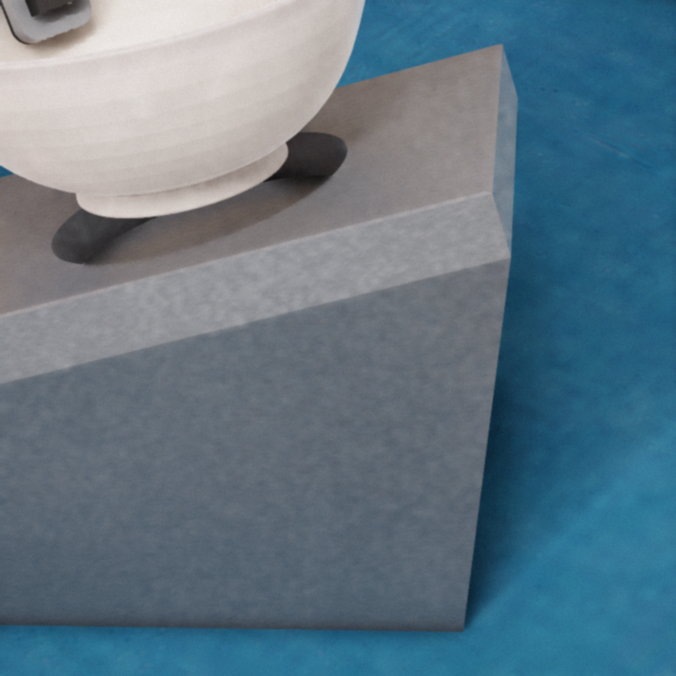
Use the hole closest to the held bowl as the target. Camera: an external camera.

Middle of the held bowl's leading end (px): [183, 175]
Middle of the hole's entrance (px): [200, 195]
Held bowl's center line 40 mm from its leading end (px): [148, 28]
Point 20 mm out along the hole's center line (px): [175, 124]
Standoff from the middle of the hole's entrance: 5 mm
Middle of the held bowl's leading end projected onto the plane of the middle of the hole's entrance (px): [189, 192]
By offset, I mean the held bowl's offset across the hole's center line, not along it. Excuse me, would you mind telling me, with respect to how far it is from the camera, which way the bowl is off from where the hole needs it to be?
Too far from the camera
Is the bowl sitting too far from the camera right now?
Yes
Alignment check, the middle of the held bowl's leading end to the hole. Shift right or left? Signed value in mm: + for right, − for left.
2
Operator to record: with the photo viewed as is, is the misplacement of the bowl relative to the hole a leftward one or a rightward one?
Leftward
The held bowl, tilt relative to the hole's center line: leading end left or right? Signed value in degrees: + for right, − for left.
-5
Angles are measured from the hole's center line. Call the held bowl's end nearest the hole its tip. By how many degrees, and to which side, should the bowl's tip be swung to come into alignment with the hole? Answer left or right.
5 degrees, right
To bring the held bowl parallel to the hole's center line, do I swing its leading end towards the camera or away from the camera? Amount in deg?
Towards, 3°
